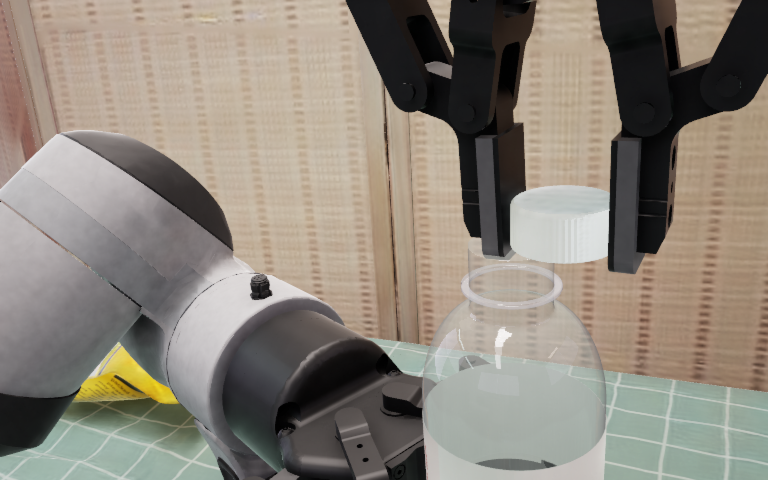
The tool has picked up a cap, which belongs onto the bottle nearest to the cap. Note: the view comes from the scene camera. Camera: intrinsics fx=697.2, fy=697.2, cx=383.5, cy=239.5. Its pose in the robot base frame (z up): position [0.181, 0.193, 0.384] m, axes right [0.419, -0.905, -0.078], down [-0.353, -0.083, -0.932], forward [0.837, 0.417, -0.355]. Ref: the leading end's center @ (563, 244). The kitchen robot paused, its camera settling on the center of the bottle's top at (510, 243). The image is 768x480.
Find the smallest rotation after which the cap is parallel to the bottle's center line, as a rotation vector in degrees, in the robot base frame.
[1, -1, 0]

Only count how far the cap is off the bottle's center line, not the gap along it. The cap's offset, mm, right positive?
15 mm

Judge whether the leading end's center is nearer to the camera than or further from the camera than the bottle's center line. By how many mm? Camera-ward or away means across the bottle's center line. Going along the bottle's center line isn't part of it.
5 mm nearer

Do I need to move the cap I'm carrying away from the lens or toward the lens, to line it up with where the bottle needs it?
I need to move it away from the lens.

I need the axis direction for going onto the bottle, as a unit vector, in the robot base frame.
[0.00, 0.00, -1.00]

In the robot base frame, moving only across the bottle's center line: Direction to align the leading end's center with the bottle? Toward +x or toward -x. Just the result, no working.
+x

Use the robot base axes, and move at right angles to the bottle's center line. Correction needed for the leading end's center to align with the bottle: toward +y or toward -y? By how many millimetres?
16 mm +y

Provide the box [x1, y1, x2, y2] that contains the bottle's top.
[467, 228, 554, 260]

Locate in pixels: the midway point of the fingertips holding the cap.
(564, 234)

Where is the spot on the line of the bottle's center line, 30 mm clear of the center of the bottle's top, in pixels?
(509, 146)

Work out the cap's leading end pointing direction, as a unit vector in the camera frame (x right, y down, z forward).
[0.08, 0.94, 0.34]

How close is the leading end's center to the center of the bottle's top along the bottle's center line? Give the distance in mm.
2 mm

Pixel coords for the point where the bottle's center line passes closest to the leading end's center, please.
(510, 237)

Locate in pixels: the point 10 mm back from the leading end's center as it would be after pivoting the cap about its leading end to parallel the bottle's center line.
(563, 211)

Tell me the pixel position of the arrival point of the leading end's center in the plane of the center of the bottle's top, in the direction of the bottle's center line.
(563, 250)
